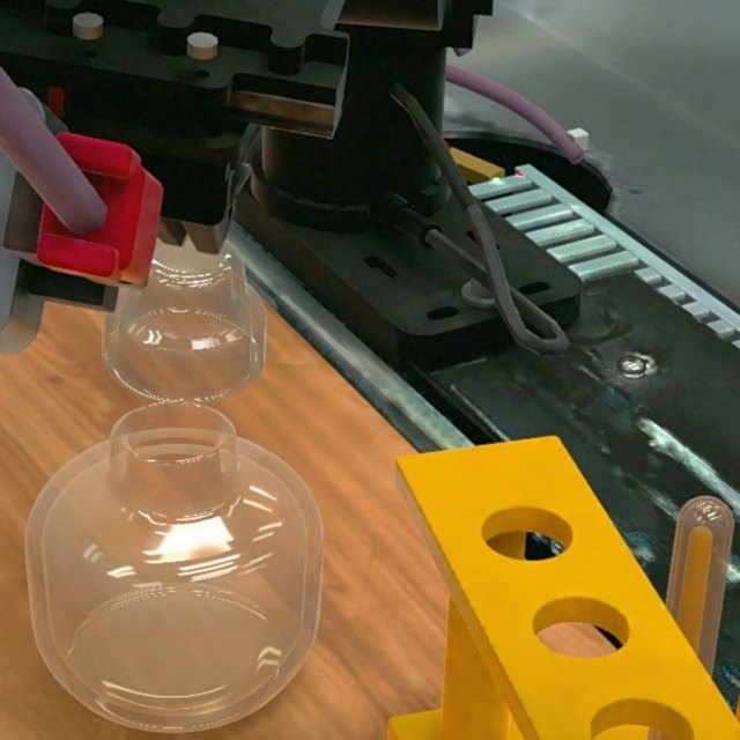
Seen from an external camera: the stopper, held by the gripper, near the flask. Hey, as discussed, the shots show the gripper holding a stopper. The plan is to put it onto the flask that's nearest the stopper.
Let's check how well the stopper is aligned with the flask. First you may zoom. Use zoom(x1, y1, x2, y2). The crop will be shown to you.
zoom(40, 150, 410, 520)
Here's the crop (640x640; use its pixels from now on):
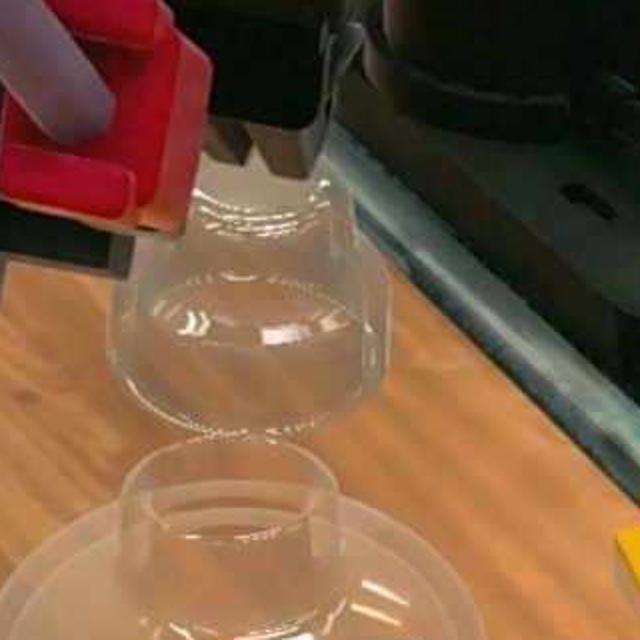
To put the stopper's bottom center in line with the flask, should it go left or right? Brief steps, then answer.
Bottom at [247, 356], flask at [229, 485]
Gap along the axis ≈ 20.9 mm
Pushed straight on, it lands at [249, 482]
Its miss has a component of 20.2 px right
Scale that way ≈ 7.13 px/mm
Offset = 20.2 / 7.13 = 2.8 mm
Answer: Left
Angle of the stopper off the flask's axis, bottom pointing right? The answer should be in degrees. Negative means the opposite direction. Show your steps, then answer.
Bottom at [247, 356]
30 mm back along its center line: [256, 177]
If it were straight, that would be at [244, 165]
The difference has a component of 11.7 px right
At about 7.52 px/mm, that's 11.7 / 7.52 = 1.6 mm
Its back end leans asin(1.6 / 30) = 3° that way, so its bottom points left
Answer: -3
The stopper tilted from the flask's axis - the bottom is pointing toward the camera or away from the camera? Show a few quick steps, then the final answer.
If it were straight, the stopper would be seen about 58° from end-on
It's seen about 53° from end-on
Its back end leans 58 - 53 = 5° toward the camera, so its bottom points away from the camera
Answer: Away
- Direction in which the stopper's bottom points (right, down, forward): [-0.09, 0.79, 0.61]
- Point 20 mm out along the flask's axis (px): [227, 364]
